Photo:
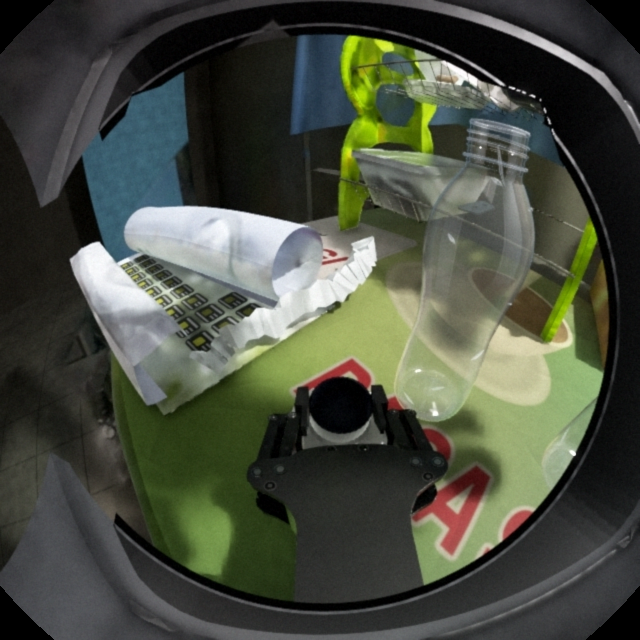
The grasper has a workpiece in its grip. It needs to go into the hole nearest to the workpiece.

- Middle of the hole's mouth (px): (339, 419)
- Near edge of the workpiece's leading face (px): (336, 442)
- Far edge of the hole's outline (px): (341, 394)
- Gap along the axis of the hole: 5.9 mm
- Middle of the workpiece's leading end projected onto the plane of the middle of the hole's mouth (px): (339, 420)
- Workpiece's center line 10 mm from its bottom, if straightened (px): (340, 407)
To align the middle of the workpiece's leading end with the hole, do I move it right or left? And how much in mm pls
0.2 mm right
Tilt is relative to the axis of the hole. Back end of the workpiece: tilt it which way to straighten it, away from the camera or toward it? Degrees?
Away from the camera, 10°
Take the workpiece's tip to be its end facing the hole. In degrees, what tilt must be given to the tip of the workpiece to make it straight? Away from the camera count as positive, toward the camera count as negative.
-10°
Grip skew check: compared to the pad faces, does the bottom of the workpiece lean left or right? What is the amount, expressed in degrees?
0°
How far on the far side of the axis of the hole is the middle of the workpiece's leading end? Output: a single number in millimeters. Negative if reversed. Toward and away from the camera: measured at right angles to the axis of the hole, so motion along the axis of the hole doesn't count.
-0.8
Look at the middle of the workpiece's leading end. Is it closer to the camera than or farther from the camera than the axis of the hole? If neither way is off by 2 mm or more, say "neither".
neither
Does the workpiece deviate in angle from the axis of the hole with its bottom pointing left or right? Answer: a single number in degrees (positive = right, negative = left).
-1
